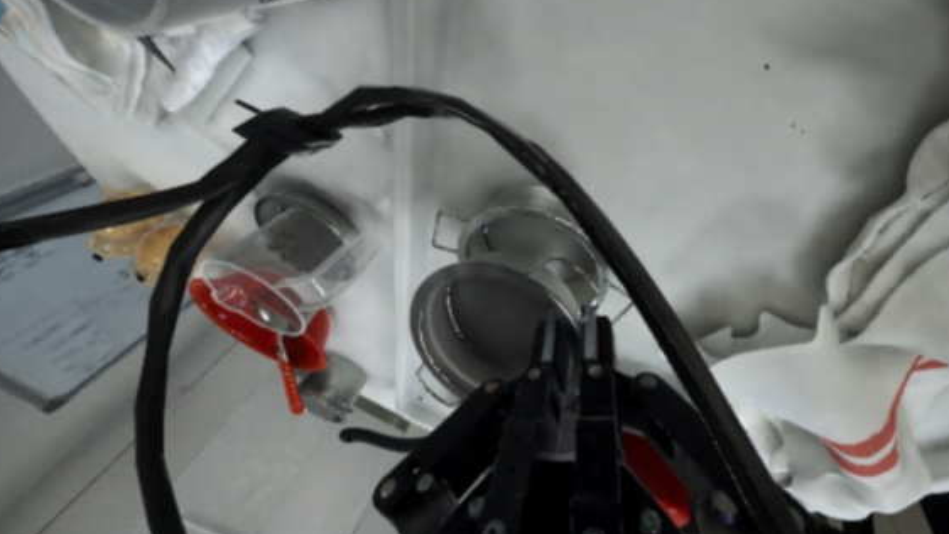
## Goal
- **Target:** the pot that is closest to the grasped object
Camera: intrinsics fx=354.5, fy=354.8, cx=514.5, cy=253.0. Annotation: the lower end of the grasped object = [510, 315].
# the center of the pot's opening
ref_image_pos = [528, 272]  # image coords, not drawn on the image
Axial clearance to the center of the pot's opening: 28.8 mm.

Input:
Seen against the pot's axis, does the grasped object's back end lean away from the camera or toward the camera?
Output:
Toward
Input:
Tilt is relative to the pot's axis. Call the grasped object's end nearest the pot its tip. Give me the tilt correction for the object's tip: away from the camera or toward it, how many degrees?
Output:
Toward the camera, 16.4°
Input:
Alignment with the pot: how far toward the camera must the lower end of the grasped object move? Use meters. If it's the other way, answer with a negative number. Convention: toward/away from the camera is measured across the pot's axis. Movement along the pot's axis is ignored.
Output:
0.009
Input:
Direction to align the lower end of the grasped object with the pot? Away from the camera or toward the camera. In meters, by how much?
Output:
Toward, 0.009 m
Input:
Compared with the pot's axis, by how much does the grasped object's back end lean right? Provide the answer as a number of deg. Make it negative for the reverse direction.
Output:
-5.9
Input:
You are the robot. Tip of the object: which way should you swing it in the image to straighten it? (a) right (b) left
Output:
b
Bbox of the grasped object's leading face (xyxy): [446, 250, 581, 371]
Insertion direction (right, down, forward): [0.30, -0.66, 0.69]
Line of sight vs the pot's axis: 48.4°
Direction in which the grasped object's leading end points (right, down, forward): [0.32, -0.41, 0.86]
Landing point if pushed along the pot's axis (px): [524, 280]
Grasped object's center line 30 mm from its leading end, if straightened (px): [493, 359]
